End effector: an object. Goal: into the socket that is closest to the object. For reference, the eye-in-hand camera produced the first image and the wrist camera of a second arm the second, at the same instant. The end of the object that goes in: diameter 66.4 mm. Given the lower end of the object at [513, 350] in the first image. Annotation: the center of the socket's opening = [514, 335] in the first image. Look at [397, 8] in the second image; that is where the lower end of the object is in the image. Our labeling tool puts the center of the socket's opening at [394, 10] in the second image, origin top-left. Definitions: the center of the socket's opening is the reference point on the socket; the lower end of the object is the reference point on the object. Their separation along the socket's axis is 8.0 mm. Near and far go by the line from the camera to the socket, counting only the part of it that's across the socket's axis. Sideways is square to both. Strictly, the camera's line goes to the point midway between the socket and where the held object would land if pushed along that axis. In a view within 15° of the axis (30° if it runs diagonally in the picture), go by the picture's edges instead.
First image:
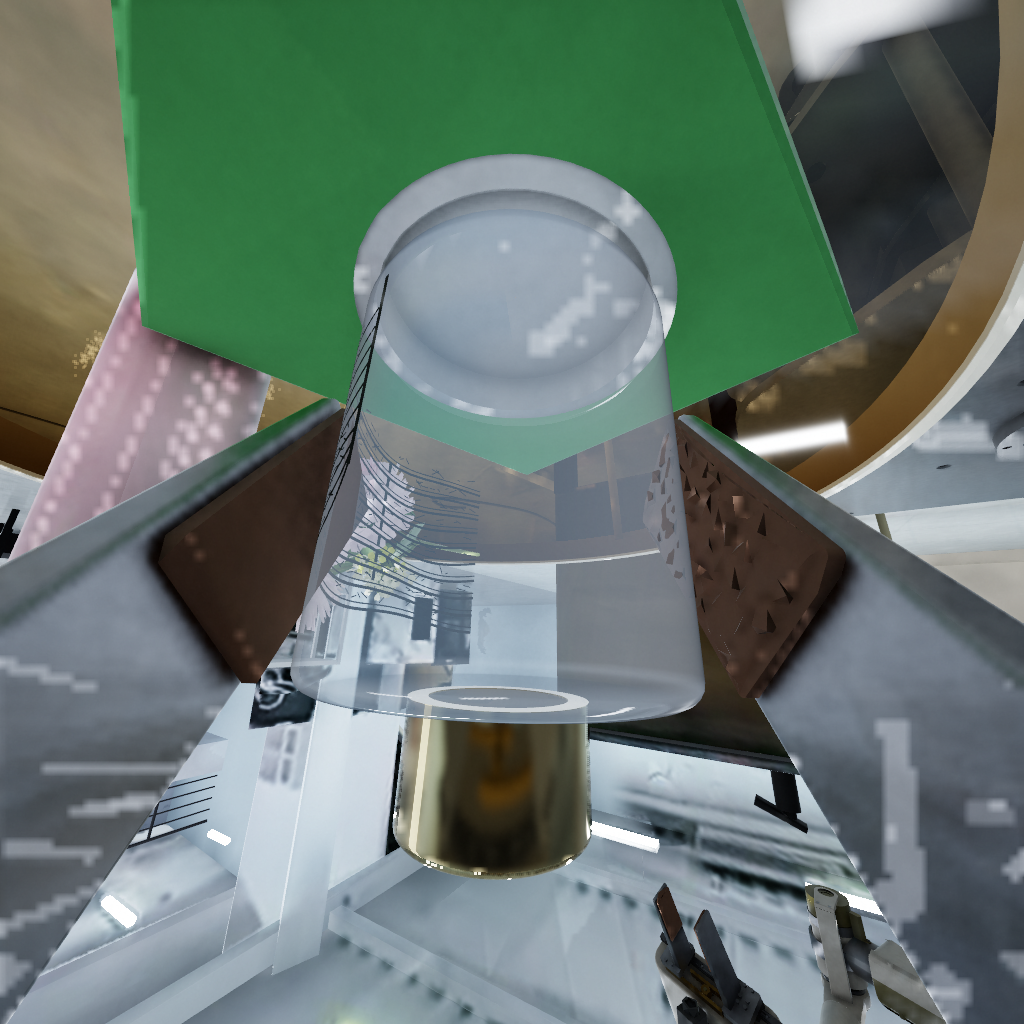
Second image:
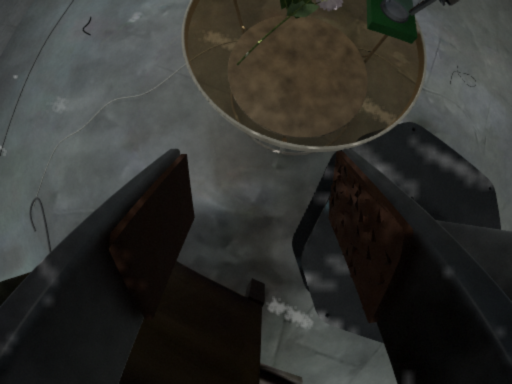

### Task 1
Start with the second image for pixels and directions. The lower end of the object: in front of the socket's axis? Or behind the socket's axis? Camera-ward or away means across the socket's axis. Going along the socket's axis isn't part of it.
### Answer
behind
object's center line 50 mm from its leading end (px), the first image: [504, 553]
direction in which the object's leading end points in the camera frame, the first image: [0.04, -0.94, 0.33]
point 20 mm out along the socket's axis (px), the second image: [397, 6]
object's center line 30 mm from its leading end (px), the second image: [401, 1]
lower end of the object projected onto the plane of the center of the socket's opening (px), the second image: [395, 10]
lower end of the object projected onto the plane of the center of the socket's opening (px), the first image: [514, 324]
